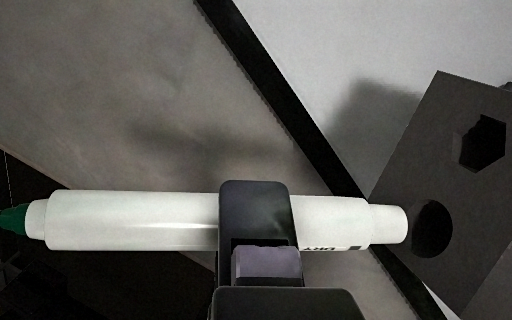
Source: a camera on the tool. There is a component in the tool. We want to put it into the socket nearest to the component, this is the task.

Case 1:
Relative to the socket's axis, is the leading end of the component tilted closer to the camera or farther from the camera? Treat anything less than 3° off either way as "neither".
closer

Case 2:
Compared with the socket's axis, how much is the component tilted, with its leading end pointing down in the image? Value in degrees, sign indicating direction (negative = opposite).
-11

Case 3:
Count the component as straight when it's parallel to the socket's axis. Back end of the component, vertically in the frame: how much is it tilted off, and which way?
11°, down
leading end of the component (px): (399, 224)
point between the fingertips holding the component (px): (252, 205)
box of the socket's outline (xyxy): [402, 199, 452, 258]
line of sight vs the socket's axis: 39°
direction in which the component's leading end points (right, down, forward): [0.99, 0.04, 0.16]
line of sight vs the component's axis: 61°
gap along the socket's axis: 1.4 cm
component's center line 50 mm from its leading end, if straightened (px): (280, 197)
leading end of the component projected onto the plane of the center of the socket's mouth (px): (425, 230)
